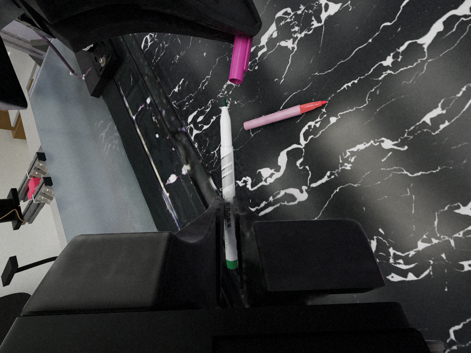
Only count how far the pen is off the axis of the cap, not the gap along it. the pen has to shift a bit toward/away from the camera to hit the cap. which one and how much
away, 5.3 mm
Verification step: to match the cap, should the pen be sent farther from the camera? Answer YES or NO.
YES
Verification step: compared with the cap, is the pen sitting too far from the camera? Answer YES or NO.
NO
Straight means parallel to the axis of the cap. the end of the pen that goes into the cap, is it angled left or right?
left
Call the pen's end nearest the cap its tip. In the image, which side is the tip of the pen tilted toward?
Left
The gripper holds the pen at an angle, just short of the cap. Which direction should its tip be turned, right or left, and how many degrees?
Right, 12 degrees
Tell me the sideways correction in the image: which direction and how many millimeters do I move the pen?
Right, 6.6 mm
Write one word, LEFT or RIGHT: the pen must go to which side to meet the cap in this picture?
RIGHT
